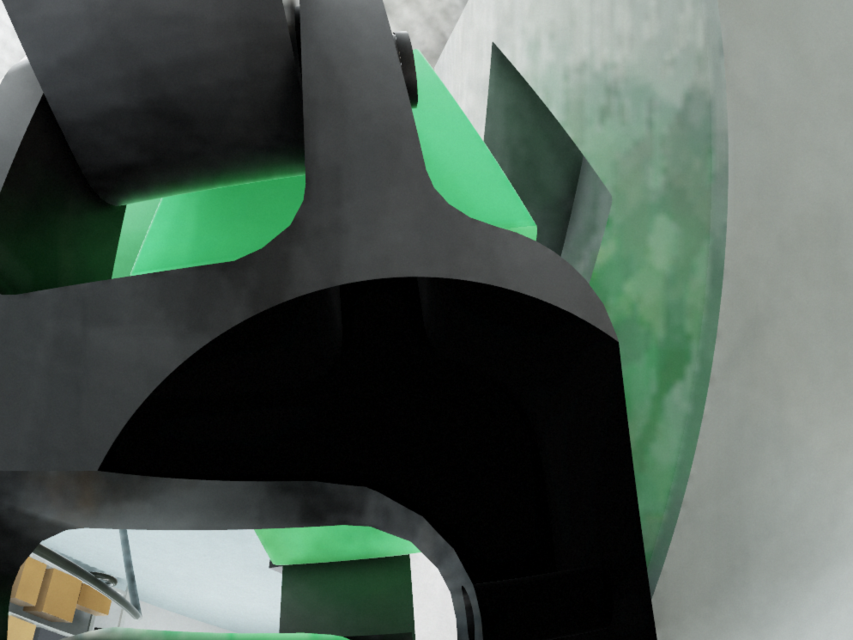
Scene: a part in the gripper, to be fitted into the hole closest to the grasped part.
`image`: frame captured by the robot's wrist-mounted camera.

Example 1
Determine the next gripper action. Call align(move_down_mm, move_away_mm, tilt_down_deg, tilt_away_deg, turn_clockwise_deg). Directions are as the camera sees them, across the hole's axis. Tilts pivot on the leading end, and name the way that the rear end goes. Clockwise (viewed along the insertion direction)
align(-2.5, 5.2, -8, 1, -1)

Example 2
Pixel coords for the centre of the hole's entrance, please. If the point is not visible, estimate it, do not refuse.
(505, 274)

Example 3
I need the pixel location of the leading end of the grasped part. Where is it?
(462, 288)

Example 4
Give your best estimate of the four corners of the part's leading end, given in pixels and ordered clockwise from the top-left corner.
(419, 48), (537, 222), (486, 544), (433, 312)

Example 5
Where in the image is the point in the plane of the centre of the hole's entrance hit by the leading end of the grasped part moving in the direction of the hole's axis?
(512, 290)

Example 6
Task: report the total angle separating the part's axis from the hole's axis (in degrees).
8
